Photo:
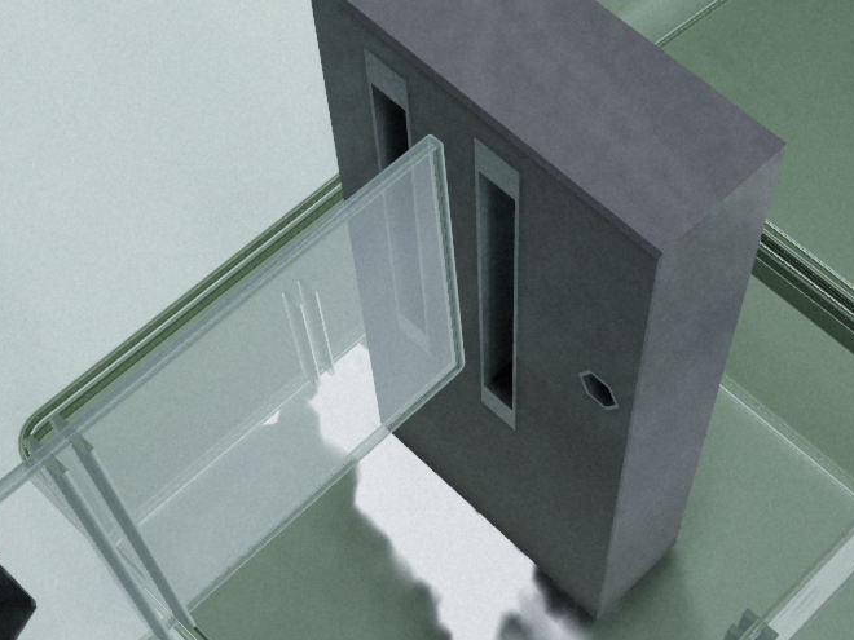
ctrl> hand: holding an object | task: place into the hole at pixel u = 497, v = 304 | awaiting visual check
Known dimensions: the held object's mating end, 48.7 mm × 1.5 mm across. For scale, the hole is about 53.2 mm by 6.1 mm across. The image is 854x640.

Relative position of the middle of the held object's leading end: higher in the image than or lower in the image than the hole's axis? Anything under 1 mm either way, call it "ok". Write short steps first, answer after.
Leading end at (451, 262), hole at (497, 304)
Gap along the axis ≈ 5.3 mm
Pushed straight in, it lands at (480, 238)
Its miss has a component of 62.1 px toward the top of the picture
Scale that way ≈ 7.63 px/mm
Offset = 62.1 / 7.63 = 8.1 mm
Answer: Higher
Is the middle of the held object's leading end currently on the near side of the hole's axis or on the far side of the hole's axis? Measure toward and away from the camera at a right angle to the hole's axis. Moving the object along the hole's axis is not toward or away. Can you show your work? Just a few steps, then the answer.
Leading end at (451, 262), hole at (497, 304)
Gap along the axis ≈ 5.3 mm
Pushed straight in, it lands at (480, 238)
Its miss has a component of 29.3 px to the near side
Scale that way ≈ 2.91 px/mm
Offset = 29.3 / 2.91 = 10.1 mm
Answer: Near side
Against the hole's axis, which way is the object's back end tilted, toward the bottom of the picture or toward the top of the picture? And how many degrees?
1° down
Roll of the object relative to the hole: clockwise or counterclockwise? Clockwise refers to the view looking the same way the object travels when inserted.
Counterclockwise
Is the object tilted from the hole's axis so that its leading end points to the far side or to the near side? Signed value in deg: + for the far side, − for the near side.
1
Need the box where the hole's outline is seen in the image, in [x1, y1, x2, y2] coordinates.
[478, 170, 514, 410]
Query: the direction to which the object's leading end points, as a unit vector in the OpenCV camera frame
[0.69, -0.65, 0.32]
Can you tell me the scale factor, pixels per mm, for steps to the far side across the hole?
2.8
